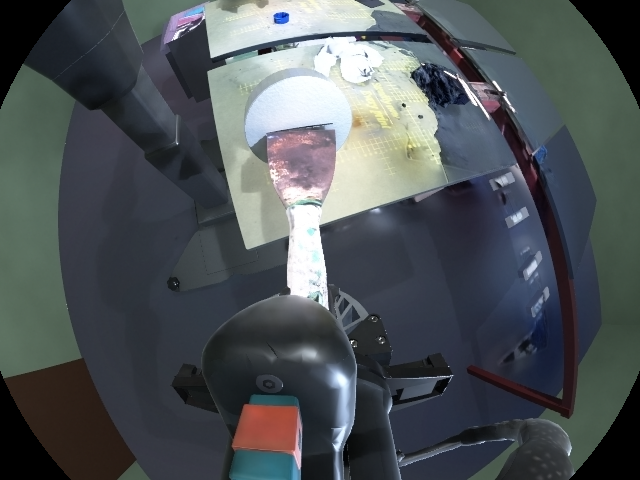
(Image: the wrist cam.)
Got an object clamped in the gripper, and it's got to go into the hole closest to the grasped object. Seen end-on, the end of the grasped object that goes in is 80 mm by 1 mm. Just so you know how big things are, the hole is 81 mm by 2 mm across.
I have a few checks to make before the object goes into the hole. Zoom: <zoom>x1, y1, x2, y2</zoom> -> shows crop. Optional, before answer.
<zoom>210, 30, 500, 320</zoom>
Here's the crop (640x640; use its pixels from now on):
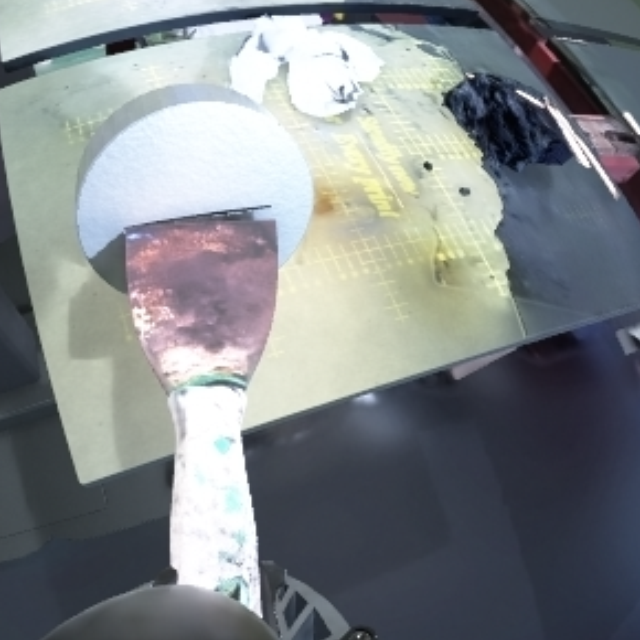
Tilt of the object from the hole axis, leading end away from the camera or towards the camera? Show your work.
Leading end at (200, 222)
50 mm back along its center line: (203, 292)
If it were straight, that would be at (220, 275)
The difference has a component of 12.8 px away from the camera
At about 1.63 px/mm, that's 12.8 / 1.63 = 7.9 mm
Its rear end leans asin(7.9 / 50) = 9° that way, so its leading end points towards the camera
Answer: towards
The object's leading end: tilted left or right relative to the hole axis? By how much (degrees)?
right, 12°
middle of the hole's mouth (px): (198, 215)
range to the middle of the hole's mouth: 29.5 cm
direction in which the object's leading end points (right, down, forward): [-0.07, -0.93, 0.35]
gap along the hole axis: 7.0 mm
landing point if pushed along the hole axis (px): (198, 216)
